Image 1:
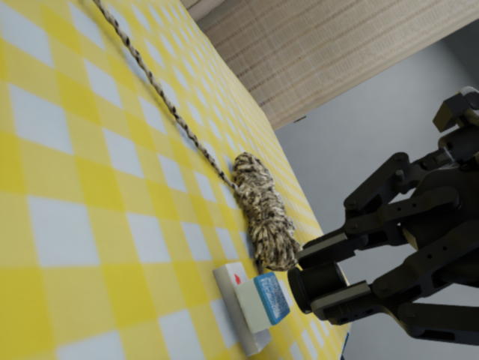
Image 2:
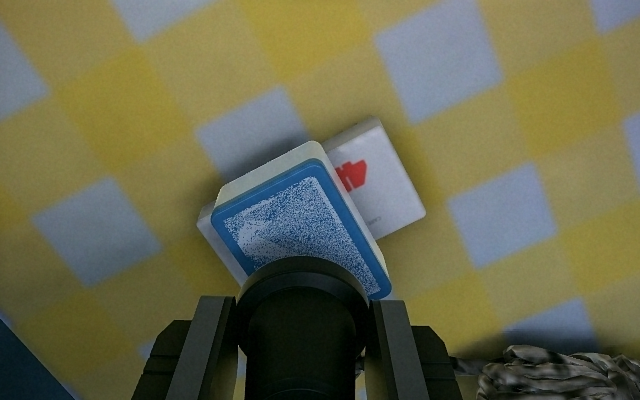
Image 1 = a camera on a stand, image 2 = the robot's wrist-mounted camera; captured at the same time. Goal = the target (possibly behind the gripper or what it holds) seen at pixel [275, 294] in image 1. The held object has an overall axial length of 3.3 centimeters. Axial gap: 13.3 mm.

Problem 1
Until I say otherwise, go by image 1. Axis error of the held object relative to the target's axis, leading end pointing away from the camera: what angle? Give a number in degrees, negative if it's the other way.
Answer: -1

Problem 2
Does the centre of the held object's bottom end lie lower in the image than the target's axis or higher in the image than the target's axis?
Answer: Lower

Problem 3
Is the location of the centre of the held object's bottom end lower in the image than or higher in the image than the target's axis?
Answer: Lower

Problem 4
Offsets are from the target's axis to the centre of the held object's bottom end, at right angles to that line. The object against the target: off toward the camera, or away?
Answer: away

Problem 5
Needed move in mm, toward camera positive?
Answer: 5.5 mm
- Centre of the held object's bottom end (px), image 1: [296, 291]
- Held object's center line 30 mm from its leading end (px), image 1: [337, 276]
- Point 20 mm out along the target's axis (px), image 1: [301, 283]
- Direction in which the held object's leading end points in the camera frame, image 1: [-0.88, 0.42, 0.23]
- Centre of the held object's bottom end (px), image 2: [302, 309]
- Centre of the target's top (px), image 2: [304, 256]
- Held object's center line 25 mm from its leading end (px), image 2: [299, 390]
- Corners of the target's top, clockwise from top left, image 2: [204, 216], [318, 157], [396, 293], [292, 341]
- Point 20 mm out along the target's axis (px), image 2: [305, 303]
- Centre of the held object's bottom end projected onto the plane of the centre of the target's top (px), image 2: [302, 278]
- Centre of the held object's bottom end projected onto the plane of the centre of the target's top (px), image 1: [279, 298]

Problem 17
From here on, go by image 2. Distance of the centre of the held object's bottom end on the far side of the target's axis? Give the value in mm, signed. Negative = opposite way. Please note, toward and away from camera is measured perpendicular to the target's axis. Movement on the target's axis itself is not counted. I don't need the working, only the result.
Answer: +6.4

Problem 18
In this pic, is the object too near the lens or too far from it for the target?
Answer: Too far

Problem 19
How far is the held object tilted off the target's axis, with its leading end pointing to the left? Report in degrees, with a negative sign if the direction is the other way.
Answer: -1
